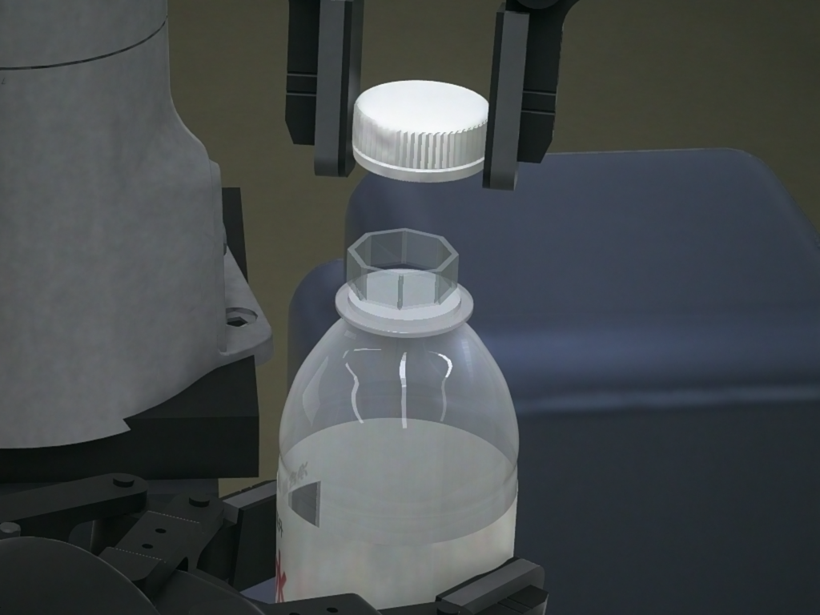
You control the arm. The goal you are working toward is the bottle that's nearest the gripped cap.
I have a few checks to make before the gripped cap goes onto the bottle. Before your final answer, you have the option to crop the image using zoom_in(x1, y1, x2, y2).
zoom_in(200, 50, 530, 380)
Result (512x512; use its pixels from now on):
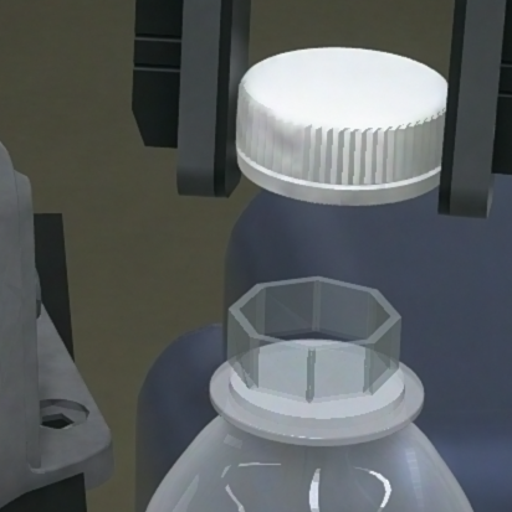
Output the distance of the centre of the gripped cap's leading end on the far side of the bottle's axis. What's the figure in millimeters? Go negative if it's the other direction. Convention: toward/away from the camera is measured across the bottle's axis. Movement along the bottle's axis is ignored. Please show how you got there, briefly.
Leading end at (342, 164), bottle at (314, 313)
Gap along the axis ≈ 24.5 mm
Pushed straight on, it lands at (335, 323)
Its miss has a component of 9.3 px closer to the camera
Scale that way ≈ 3.1 px/mm
Offset = 9.3 / 3.1 = 3.0 mm
Answer: -3.0
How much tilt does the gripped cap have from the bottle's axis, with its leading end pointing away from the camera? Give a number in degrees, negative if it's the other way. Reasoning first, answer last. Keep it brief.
If it were straight, the gripped cap would be seen about 66° from end-on
It's seen about 67° from end-on
Its upper end leans 67 - 66 = 1° farther from the camera, so its leading end points closer to the camera
Answer: -1
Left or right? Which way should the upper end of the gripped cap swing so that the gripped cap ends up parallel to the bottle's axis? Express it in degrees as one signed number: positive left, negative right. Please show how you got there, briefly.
Leading end at (342, 164)
10 mm back along its center line: (345, 97)
If it were straight, that would be at (345, 97)
The difference has a component of 0.7 px right
At about 7.32 px/mm, that's 0.7 / 7.32 = 0.1 mm
Its upper end leans asin(0.1 / 10) = 1° that way, so its leading end points left
Answer: 1
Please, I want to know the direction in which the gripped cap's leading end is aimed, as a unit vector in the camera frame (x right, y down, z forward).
[-0.05, 0.89, 0.45]
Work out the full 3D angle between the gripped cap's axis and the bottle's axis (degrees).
1°
